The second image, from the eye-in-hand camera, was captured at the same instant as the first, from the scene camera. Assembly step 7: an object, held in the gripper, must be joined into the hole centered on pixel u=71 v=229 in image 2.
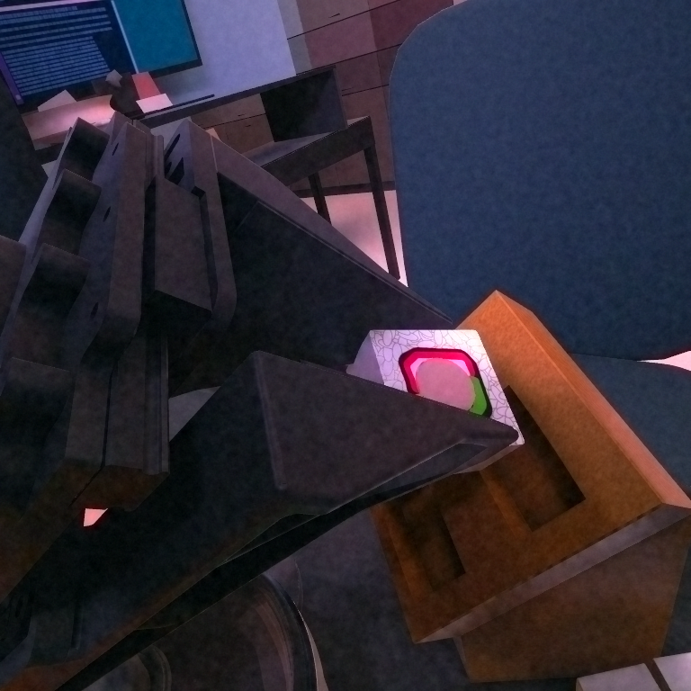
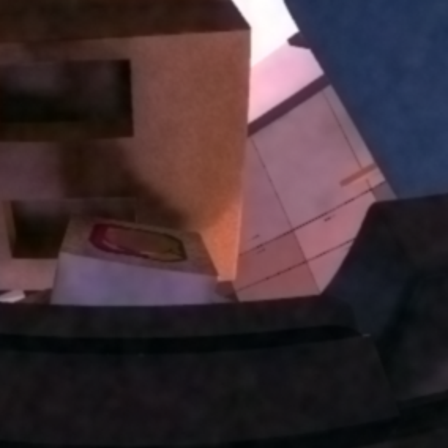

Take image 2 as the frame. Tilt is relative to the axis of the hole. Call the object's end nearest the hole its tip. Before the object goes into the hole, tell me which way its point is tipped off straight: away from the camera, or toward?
Away

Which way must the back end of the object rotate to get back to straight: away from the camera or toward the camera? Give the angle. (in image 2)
Away from the camera, 23°

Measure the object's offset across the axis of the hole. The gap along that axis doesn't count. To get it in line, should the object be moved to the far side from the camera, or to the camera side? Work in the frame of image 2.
To the camera side, 3.2 mm.

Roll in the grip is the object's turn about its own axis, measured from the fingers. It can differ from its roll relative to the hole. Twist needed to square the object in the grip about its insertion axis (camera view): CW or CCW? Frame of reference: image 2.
CCW

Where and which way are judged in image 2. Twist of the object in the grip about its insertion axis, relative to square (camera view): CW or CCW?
CW

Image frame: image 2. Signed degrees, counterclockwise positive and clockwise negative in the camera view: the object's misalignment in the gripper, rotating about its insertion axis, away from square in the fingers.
-10°

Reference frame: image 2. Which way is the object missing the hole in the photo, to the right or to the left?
It's missing it to the right.

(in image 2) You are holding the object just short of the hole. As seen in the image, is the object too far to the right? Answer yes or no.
Yes

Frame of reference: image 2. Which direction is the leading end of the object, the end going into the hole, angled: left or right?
right

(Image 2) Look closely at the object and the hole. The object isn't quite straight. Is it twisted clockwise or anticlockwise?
clockwise

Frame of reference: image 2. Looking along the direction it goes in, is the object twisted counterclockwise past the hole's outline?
No.

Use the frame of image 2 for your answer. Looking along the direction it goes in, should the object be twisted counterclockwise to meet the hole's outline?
Yes.
